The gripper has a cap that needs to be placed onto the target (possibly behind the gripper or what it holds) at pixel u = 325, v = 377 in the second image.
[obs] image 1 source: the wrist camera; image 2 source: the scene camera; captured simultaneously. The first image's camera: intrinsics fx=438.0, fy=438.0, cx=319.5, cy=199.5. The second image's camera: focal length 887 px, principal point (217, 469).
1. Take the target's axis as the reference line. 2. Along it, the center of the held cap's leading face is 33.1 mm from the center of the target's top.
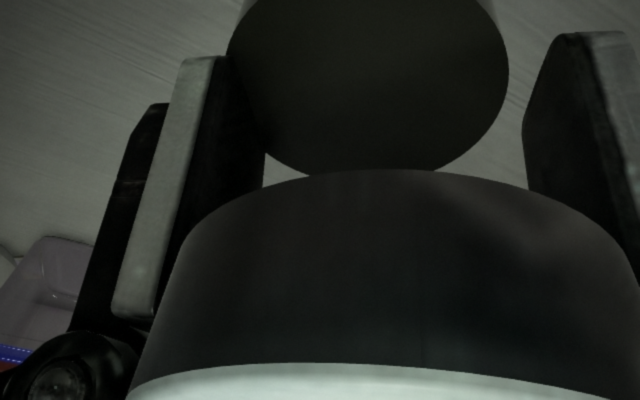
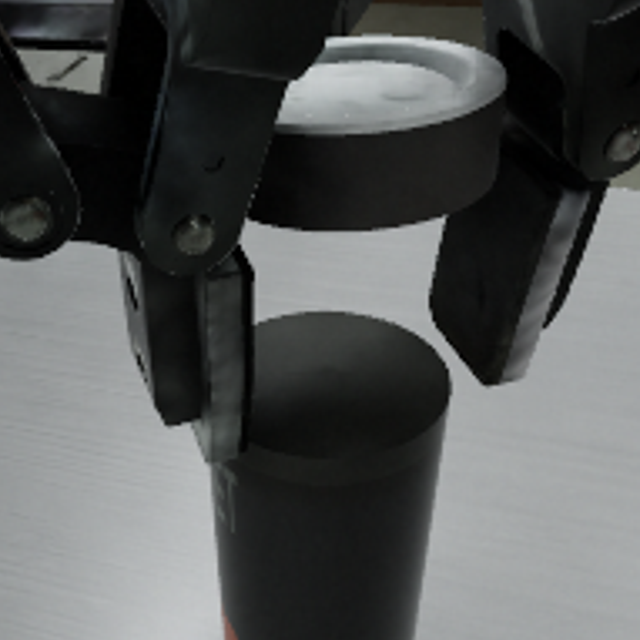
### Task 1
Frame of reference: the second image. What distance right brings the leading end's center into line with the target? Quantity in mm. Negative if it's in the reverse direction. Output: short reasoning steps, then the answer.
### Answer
Leading end at (347, 171), target at (325, 377)
Gap along the axis ≈ 33.1 mm
Pushed straight on, it lands at (339, 362)
Its miss has a component of 13.3 px right
Scale that way ≈ 6.1 px/mm
Offset = 13.3 / 6.1 = 2.2 mm
So: -2.2
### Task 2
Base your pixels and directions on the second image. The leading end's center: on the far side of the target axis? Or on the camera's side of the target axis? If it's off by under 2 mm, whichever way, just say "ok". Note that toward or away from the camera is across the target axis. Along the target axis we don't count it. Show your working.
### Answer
The second image: leading end at (347, 171), target at (325, 377)
The first image: leading end at (386, 311), target at (361, 101)
Let g be the gap along the axis, d the offset away from the second image's camera, and s the offset to the right in the second image
s ≈ 2.2 mm
In the second image it looks 29.1 mm out along the axis: 0.8 g + 0.6 d - 0.01 s = 29.1
In the first image it looks 19.7 mm out along the axis: 0.67 g - 0.7 d + 0.25 s = 19.7
Solving: g = 33.1 mm, d = 4.4 mm
So: far side
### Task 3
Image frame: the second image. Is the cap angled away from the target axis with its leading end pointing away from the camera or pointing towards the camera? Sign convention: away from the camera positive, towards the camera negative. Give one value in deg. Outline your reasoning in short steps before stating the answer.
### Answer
If it were straight, the cap would be seen about 66° from end-on
It's seen about 69° from end-on
Its tail end leans 69 - 66 = 3° away from the camera, so its leading end points towards the camera
So: -3
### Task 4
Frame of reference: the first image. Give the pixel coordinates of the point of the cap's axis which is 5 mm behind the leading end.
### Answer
(386, 363)
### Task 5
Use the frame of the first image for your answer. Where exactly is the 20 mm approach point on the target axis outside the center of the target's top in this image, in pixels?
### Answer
(355, 215)
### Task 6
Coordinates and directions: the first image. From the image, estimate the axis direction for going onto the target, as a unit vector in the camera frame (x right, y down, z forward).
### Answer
[0.09, -0.81, 0.57]
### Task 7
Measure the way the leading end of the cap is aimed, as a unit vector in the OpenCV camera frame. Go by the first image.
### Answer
[0.10, -0.78, 0.62]
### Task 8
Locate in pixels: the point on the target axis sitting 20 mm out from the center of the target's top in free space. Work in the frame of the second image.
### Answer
(328, 268)
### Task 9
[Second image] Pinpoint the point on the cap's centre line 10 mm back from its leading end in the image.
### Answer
(348, 98)
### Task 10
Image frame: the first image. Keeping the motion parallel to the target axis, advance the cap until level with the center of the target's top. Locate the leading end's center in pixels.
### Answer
(386, 84)
